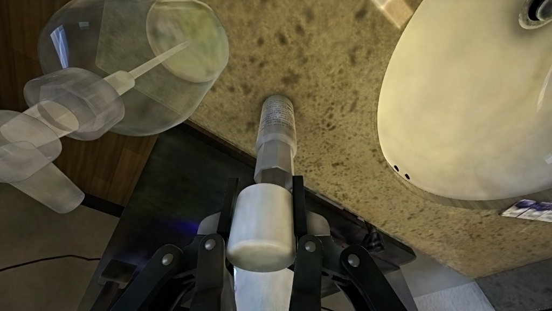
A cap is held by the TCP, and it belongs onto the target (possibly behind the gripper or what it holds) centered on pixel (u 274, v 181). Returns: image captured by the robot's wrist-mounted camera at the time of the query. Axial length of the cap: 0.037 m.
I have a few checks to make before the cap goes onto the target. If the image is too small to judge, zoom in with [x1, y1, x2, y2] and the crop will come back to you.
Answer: [180, 131, 360, 311]
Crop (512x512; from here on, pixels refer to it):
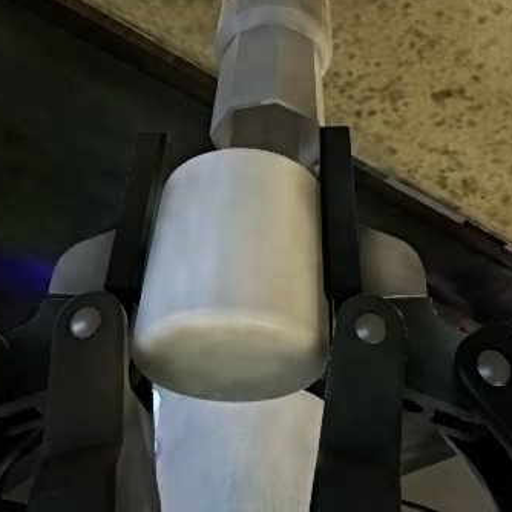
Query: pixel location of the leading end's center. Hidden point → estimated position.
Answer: (244,196)
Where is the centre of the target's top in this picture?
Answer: (268,141)
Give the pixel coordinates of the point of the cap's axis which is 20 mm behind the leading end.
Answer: (239,279)
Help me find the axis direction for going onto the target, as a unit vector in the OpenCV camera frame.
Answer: [0.03, -0.62, 0.78]
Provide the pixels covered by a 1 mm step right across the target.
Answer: 3.9
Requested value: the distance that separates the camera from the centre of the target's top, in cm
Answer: 14.9 cm
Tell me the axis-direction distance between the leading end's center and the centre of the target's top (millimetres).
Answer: 22.2
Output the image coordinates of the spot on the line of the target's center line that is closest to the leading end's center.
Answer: (265,212)
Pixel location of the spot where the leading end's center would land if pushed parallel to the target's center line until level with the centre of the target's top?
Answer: (250,126)
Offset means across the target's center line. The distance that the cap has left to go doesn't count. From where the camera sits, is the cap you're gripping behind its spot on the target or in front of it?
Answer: In front
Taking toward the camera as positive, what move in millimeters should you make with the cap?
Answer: -5.2 mm
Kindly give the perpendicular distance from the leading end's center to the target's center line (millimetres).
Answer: 7.1
